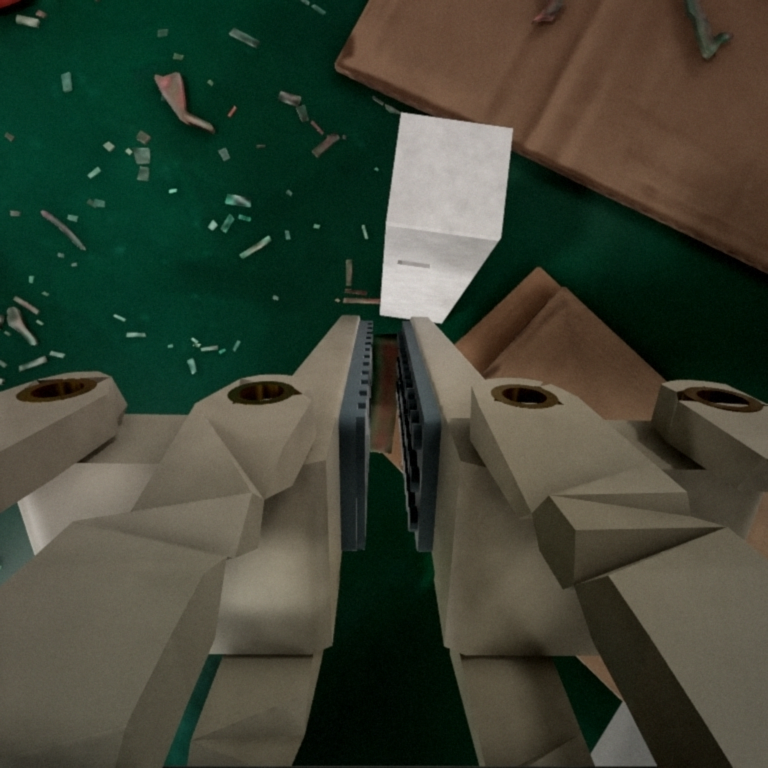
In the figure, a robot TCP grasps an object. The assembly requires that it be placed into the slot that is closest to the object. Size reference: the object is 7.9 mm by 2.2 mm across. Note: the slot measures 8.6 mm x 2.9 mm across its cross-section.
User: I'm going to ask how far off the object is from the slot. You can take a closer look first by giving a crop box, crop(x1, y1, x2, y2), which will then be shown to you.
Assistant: crop(260, 210, 550, 500)
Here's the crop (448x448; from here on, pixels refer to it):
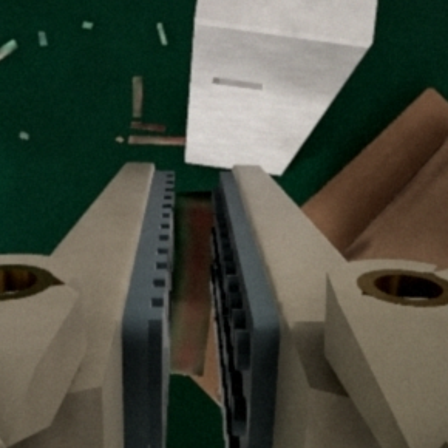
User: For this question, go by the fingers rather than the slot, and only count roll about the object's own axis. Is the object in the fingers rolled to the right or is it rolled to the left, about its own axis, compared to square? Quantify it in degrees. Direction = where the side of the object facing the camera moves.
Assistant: left, 3 degrees
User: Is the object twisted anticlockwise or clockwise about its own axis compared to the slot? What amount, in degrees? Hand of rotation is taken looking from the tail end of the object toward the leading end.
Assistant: anticlockwise, 3 degrees
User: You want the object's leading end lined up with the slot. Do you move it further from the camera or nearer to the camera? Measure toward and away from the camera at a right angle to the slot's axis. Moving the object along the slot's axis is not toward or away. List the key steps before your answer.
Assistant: Leading end at (201, 188), slot at (238, 83)
Gap along the axis ≈ 19.1 mm
Pushed straight in, it lands at (216, 73)
Its miss has a component of 7.5 px nearer to the camera
Scale that way ≈ 2.3 px/mm
Offset = 7.5 / 2.3 = 3.3 mm
=> further
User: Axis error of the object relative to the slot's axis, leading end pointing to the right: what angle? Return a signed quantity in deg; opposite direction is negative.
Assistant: -1
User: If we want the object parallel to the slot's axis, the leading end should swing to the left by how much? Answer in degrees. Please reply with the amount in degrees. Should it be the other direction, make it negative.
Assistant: -1
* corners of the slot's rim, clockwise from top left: (213, 77), (264, 84), (262, 90), (212, 83)
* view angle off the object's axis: 78 degrees
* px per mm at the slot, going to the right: 6.0
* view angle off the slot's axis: 69 degrees
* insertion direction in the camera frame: [0.13, -0.99, 0.09]
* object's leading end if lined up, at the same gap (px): (223, 195)
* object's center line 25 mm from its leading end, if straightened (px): (181, 344)
